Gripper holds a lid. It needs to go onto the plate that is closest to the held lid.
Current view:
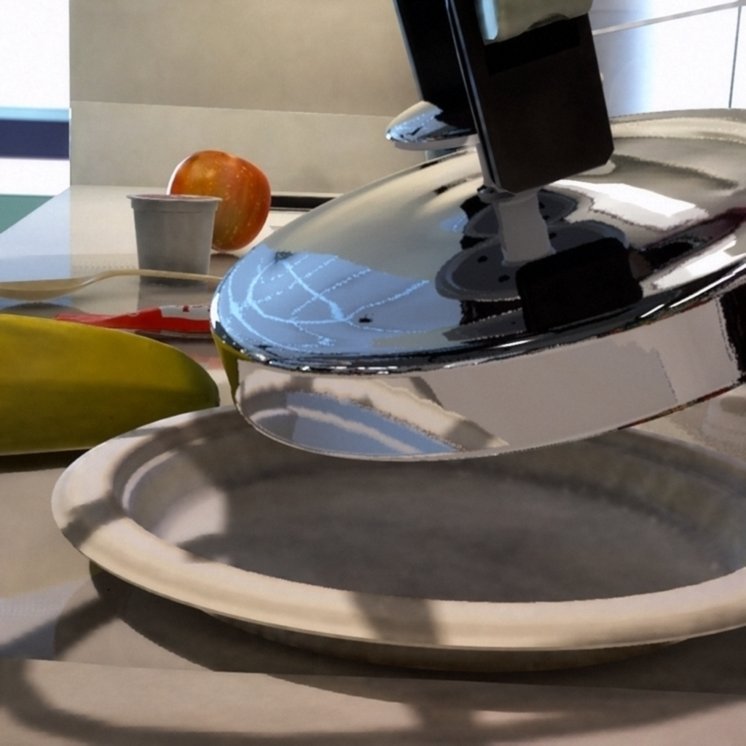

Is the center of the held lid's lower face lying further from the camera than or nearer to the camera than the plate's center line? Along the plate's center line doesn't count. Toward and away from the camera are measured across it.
further
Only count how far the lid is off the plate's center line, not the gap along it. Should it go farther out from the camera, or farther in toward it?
Farther in toward the camera, 13.0 mm.
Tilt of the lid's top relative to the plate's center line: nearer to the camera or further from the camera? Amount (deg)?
14° nearer
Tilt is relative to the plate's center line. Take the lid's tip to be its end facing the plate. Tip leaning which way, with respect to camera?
Away from the camera.
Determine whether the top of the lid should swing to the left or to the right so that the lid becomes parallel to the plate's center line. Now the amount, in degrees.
16° right
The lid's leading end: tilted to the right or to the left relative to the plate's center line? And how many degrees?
16° right
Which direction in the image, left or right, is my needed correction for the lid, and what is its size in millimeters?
Left, 17.6 mm
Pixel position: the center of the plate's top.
[440, 475]
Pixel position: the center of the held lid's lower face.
[538, 301]
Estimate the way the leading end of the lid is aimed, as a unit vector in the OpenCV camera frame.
[0.27, 0.88, 0.38]
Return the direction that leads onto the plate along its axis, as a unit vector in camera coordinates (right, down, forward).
[-0.04, 0.98, 0.20]
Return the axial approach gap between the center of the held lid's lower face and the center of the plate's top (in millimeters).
34.7
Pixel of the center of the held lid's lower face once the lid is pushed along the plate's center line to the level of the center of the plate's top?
[527, 464]
